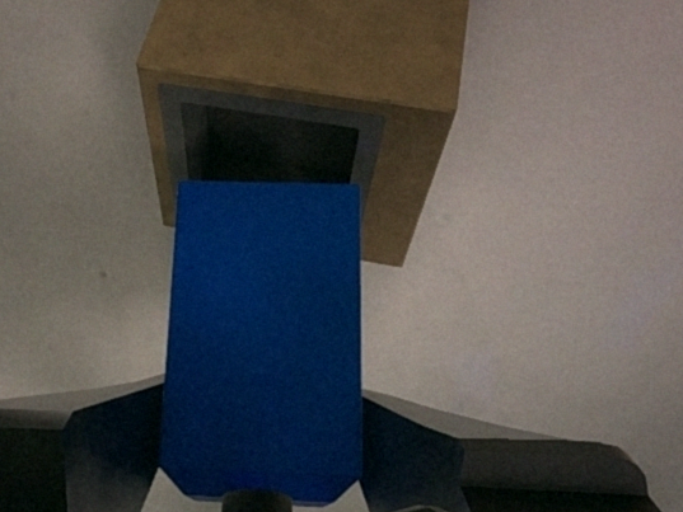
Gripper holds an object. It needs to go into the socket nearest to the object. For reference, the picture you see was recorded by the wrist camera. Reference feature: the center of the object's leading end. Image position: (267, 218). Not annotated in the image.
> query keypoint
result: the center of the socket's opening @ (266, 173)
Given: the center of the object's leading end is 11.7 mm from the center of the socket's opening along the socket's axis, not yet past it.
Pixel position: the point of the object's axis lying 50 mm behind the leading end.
(261, 399)
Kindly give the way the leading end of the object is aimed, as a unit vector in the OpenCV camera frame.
[0.05, -0.95, 0.30]
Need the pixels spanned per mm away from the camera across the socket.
2.2
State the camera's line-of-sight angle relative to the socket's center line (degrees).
53°
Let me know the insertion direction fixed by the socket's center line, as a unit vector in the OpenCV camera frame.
[0.23, -0.86, 0.46]
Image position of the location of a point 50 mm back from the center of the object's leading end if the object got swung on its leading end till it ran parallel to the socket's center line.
(226, 384)
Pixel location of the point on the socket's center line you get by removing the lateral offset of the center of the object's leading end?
(257, 207)
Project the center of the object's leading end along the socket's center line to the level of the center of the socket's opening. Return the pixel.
(275, 184)
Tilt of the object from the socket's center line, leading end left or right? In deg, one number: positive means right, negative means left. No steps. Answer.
-11
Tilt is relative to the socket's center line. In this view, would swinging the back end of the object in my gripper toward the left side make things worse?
No
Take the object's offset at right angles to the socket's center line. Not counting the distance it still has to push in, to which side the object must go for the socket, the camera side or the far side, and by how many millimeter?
To the camera side, 4.2 mm.
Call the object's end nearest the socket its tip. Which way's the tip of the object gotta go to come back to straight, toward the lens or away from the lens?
Away
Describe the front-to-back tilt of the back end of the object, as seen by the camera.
Leaning away from the camera
